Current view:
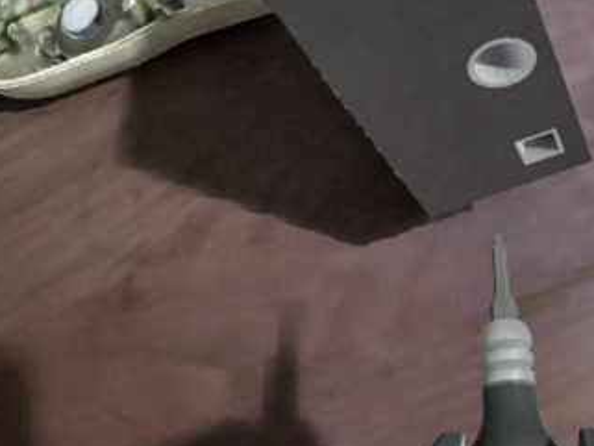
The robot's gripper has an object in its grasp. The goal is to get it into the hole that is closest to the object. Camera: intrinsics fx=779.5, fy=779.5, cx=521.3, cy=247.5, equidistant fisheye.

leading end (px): (498, 234)
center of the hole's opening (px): (502, 63)
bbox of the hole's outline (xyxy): [473, 42, 529, 82]
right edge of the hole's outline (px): (530, 56)
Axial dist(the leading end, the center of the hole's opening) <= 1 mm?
no
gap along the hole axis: 35.0 mm
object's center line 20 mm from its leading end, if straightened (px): (526, 350)
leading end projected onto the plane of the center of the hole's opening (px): (458, 72)
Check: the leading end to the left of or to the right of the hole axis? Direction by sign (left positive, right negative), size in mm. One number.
8.1
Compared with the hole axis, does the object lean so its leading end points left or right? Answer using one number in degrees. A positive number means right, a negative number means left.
9
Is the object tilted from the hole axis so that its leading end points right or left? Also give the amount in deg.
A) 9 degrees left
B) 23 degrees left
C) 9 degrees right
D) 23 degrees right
C
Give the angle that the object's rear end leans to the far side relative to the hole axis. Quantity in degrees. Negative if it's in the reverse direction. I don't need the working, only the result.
5
